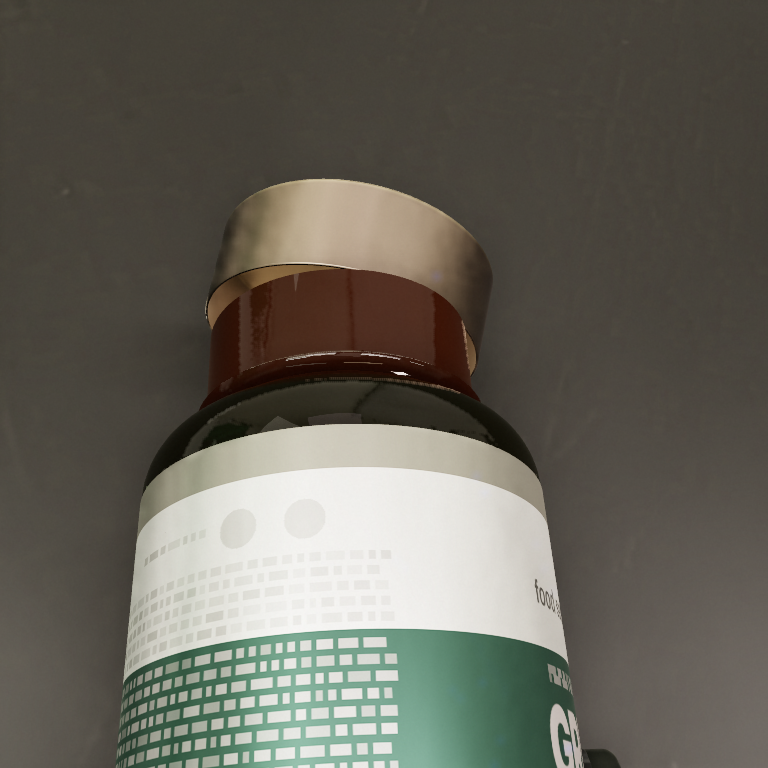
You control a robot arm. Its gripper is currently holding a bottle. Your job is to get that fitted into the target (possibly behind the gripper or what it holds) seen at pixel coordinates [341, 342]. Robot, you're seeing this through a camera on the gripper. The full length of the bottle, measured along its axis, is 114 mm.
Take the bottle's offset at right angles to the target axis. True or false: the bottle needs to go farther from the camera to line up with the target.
True
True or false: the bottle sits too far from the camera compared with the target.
False
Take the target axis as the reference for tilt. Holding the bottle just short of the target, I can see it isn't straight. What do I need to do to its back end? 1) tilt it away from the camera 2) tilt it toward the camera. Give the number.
1
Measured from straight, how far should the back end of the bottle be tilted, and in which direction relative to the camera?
5.8°, away from the camera
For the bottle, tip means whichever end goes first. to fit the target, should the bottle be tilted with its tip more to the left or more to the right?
right
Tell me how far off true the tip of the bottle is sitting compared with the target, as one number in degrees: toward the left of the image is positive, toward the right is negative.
11.8°
